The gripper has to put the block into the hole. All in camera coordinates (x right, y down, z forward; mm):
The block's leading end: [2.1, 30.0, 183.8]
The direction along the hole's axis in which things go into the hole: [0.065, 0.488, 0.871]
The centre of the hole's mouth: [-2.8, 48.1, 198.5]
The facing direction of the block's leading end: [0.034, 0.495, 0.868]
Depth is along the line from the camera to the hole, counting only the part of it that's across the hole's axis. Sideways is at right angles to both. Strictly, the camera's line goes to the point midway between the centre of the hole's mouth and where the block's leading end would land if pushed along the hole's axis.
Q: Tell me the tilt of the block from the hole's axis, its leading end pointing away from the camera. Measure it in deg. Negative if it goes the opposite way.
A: 0

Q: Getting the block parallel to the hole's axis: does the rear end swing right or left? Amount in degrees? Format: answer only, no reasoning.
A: 2° left

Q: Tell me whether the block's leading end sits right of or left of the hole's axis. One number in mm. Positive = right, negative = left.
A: 7.9

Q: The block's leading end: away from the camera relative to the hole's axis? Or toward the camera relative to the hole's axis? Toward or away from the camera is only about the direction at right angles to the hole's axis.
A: away
